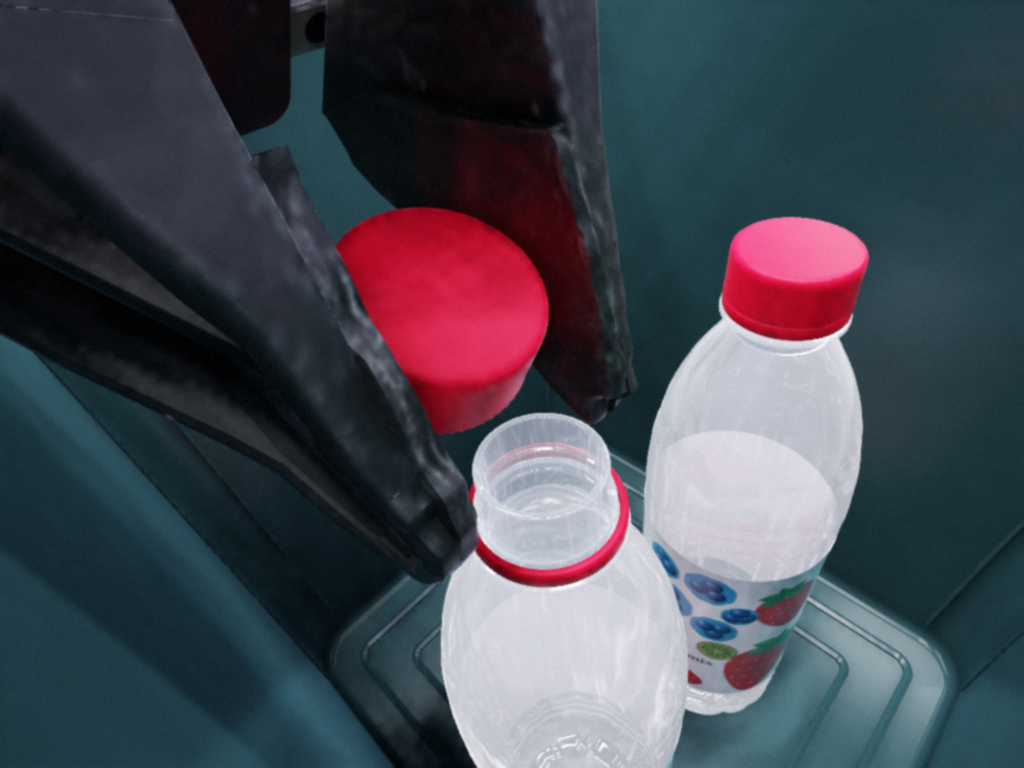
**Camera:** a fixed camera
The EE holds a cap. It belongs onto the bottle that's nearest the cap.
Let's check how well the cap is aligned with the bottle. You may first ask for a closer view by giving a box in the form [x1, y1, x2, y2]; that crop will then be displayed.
[240, 150, 770, 680]
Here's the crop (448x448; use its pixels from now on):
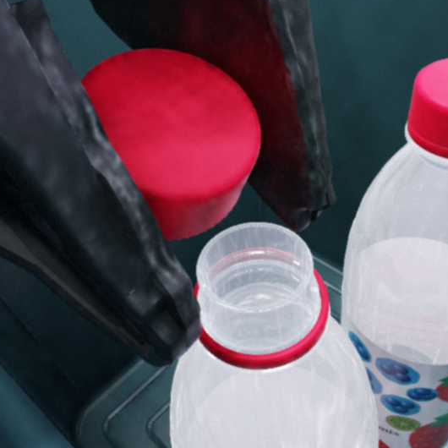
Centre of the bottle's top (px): [254, 263]
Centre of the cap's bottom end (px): [159, 161]
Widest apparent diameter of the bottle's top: 118 px
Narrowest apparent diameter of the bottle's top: 91 px
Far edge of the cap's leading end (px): [158, 95]
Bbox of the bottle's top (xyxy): [196, 221, 313, 312]
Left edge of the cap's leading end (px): [67, 162]
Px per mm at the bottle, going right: 4.7
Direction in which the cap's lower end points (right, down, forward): [-0.25, 0.50, 0.83]
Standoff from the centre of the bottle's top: 27 mm
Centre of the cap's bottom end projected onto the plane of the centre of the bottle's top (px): [183, 257]
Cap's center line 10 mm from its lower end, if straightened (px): [147, 115]
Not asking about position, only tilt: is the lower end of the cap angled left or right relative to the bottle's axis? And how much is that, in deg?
18 deg left
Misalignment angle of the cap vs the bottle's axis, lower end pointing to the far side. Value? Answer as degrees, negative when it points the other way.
20
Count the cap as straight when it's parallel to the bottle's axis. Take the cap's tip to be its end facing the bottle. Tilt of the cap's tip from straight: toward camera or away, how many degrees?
Away, 20°
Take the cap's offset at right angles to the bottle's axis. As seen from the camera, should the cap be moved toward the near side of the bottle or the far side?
near
